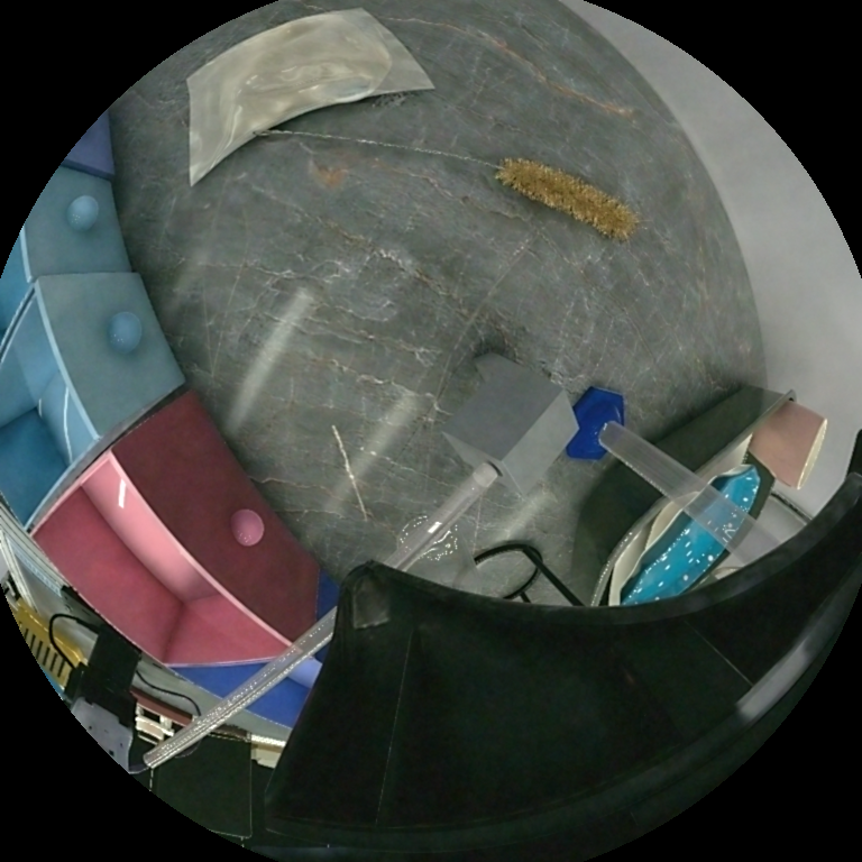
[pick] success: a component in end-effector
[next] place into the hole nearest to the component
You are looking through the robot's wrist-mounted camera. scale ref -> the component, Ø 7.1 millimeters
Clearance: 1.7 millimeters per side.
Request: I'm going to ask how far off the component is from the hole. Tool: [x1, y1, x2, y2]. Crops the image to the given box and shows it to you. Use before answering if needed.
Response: [420, 430, 540, 550]
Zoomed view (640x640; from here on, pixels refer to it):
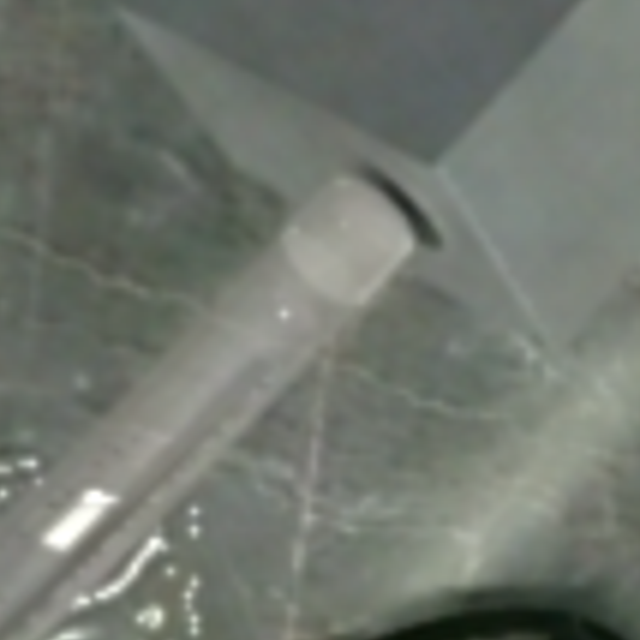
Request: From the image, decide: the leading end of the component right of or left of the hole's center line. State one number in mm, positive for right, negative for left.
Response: 0.1
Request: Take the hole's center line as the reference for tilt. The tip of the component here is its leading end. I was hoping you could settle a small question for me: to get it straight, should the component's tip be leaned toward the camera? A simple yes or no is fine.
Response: Yes
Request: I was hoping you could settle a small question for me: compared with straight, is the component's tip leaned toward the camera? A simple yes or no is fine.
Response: No
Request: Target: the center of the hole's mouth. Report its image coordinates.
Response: (386, 197)
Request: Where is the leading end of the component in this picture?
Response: (371, 216)
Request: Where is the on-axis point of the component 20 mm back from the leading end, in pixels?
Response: (173, 426)
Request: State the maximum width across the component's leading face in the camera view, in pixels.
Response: 105
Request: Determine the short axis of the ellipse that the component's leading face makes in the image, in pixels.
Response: 44
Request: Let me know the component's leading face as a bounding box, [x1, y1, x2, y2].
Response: [330, 176, 412, 255]
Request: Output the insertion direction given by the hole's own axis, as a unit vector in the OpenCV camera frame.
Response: [0.70, -0.69, 0.18]
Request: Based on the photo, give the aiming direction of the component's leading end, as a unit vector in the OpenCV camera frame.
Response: [0.69, -0.62, 0.37]
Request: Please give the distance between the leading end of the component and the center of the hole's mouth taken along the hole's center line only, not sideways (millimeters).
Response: 1.6
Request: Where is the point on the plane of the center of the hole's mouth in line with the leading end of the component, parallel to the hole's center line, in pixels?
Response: (387, 199)
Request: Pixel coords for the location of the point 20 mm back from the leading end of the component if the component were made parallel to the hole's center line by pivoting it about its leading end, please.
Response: (166, 433)
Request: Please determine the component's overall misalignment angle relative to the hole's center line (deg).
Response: 12
